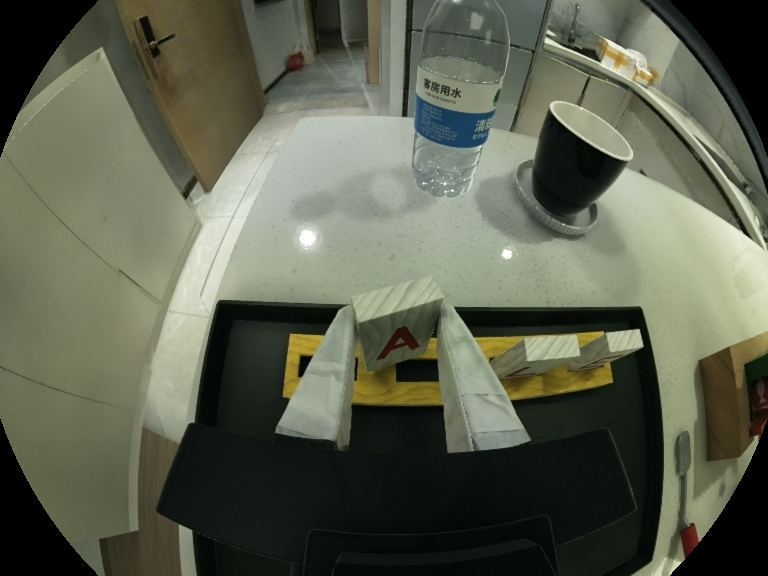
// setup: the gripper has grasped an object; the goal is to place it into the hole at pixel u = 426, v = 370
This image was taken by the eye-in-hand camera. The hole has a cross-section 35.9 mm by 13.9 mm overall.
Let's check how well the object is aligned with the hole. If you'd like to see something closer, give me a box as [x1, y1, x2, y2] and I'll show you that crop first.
[300, 230, 510, 440]
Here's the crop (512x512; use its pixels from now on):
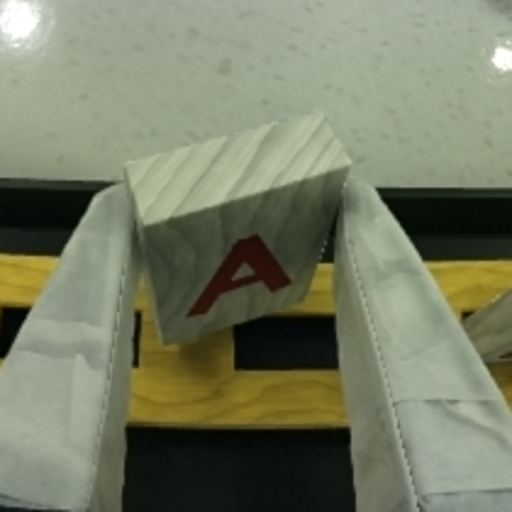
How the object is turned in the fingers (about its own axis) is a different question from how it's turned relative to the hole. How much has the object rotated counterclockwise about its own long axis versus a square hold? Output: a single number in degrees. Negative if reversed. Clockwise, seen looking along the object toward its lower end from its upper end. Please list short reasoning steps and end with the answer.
Across its lower end, its midline runs from (154,324) to (297,278)
Square in the fingers, that would run from (151,299) to (303,302)
So it's rolled about 20° counterclockwise
Answer: 20
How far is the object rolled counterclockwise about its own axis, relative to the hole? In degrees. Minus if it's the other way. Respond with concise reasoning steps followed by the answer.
Across its lower end, its midline runs from (154,324) to (297,278)
Matched to the hole, that would run from (151,299) to (303,302)
So it's rolled about 20° counterclockwise
Answer: 20
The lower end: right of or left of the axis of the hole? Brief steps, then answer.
Lower end at (227,301), hole at (307,341)
Gap along the axis ≈ 12.4 mm
Pushed straight in, it lands at (225,313)
Its miss has a component of 81.3 px left
Scale that way ≈ 4.15 px/mm
Offset = 81.3 / 4.15 = 19.6 mm
Answer: left
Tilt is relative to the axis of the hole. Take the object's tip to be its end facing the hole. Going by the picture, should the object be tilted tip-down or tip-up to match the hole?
tip-up
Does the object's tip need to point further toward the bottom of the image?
No
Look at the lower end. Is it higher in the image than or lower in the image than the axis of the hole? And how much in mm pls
7.3 mm higher
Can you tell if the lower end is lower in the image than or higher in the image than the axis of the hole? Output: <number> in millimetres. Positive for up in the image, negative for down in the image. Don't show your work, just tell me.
7.3
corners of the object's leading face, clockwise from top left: (146,300), (287,256), (307,301), (162,348)
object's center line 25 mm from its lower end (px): (231,252)
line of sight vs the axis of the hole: 13°
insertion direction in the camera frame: [0.00, 0.46, 0.89]
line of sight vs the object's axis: 22°
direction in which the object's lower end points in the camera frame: [0.00, 0.58, 0.81]
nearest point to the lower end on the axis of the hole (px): (315,331)
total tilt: 8°
